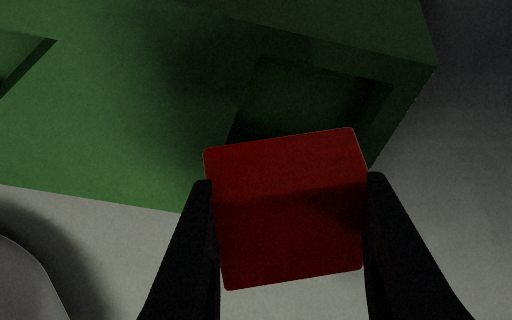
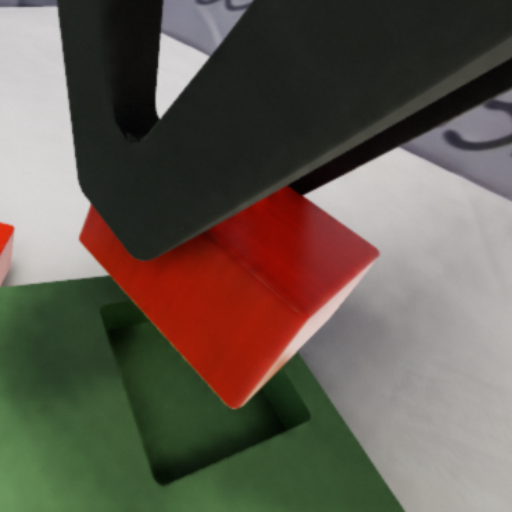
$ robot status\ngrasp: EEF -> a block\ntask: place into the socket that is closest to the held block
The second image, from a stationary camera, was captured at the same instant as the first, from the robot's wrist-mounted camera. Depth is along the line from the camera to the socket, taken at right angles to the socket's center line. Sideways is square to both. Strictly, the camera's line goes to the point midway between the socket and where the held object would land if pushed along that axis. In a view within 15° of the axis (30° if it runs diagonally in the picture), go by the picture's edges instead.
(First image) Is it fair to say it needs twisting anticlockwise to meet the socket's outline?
No
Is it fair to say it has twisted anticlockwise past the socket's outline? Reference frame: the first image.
Yes
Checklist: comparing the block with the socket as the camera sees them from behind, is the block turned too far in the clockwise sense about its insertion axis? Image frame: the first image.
No
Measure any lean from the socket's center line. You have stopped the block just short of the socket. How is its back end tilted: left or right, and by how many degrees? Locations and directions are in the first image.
Right, 8.1°
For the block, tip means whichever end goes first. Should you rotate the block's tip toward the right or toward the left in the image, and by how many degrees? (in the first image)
Toward the right, 8.1°
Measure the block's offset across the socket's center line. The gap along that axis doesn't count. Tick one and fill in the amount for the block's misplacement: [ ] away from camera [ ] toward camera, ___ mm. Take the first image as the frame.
Toward camera, 3.5 mm
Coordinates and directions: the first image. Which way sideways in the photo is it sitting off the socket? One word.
left
